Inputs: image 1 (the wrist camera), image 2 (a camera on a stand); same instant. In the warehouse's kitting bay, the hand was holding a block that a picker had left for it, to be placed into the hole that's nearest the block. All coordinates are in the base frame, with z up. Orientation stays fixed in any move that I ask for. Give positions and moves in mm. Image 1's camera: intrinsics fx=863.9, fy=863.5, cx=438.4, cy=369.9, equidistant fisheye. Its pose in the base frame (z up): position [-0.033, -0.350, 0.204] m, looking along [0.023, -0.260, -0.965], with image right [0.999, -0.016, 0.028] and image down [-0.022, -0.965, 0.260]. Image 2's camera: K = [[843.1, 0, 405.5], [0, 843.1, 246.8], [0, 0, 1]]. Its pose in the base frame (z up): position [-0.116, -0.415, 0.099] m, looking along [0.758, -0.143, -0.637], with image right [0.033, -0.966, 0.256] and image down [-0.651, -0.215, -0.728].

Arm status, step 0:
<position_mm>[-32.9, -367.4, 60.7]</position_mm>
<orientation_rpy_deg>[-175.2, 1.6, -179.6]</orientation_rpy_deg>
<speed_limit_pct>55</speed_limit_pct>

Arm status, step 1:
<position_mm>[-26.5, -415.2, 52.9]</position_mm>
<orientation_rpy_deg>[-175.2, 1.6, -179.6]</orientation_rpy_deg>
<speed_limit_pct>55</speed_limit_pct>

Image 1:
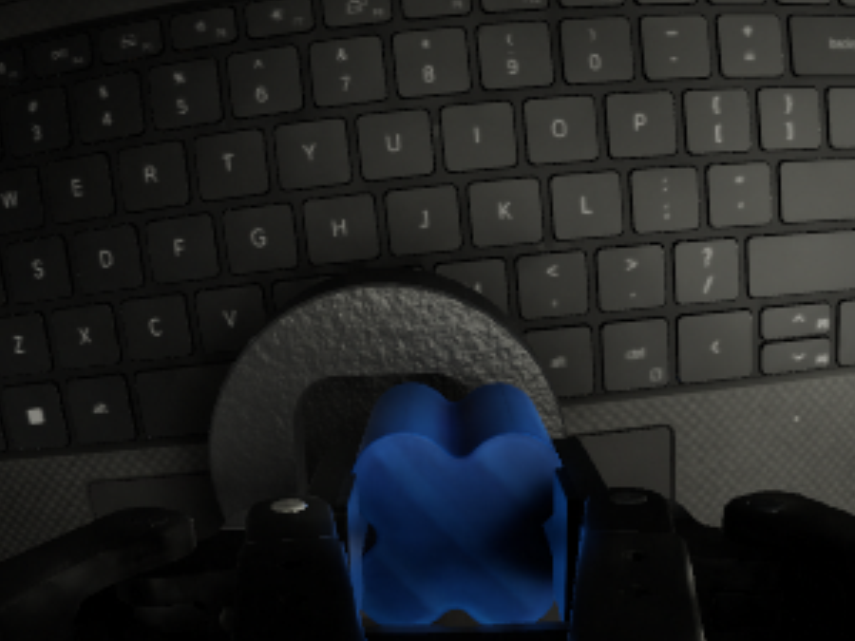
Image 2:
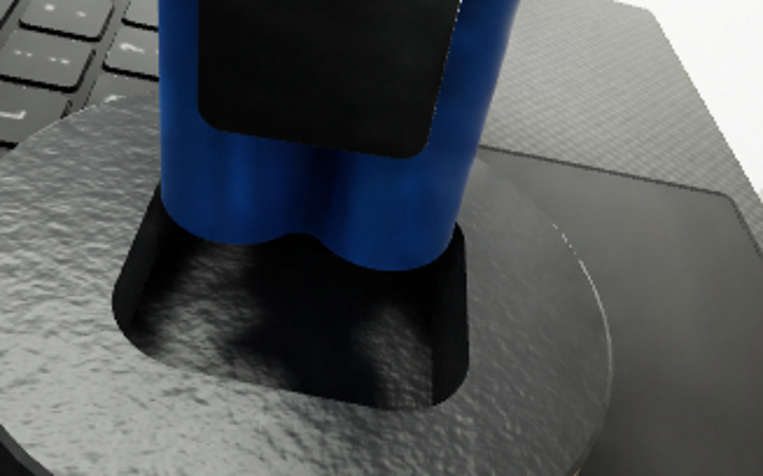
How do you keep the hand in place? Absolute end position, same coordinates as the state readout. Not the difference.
[-26.5, -415.2, 52.9]
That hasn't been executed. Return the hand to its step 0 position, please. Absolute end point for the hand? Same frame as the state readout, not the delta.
[-32.9, -367.4, 60.7]
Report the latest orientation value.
[-175.2, 1.6, -179.6]
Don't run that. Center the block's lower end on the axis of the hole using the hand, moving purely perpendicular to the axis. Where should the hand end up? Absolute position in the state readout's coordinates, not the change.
[-40.8, -416.3, 52.9]
